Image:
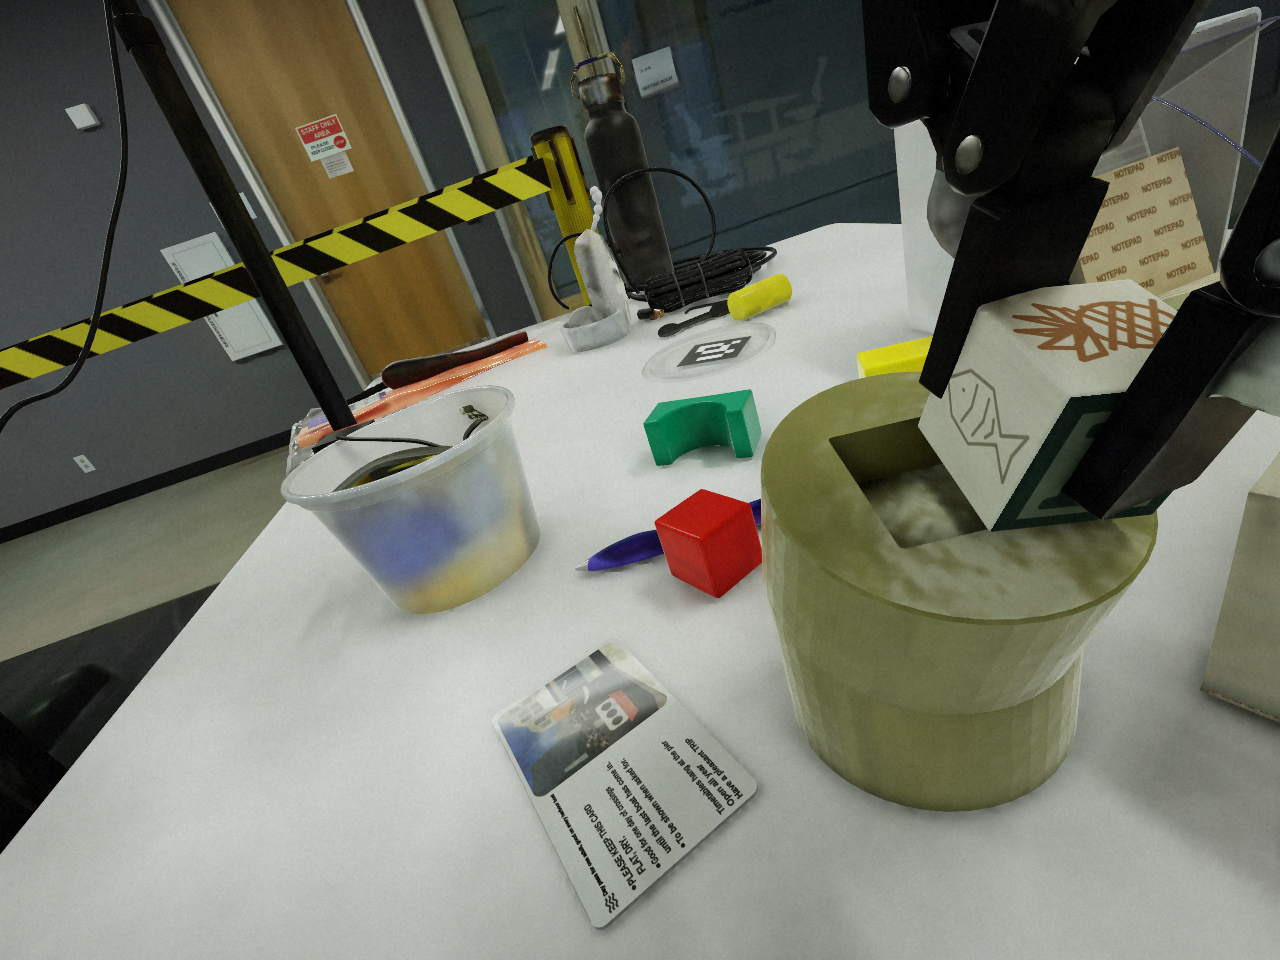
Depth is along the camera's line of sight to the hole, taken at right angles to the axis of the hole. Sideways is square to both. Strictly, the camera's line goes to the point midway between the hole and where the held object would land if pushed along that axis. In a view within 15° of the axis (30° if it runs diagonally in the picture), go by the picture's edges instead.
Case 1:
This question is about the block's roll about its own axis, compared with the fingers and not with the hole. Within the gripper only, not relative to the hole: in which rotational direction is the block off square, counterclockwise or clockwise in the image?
Clockwise
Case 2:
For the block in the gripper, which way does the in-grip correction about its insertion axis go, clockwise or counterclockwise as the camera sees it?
counterclockwise
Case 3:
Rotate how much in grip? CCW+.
+15°
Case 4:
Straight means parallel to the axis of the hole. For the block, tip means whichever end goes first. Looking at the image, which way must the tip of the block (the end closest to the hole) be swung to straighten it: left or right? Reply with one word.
right
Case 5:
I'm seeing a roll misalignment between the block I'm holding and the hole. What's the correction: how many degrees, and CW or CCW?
5° CCW
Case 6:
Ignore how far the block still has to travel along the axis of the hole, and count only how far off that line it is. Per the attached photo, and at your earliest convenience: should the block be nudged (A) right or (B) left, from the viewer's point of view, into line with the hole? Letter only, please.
B
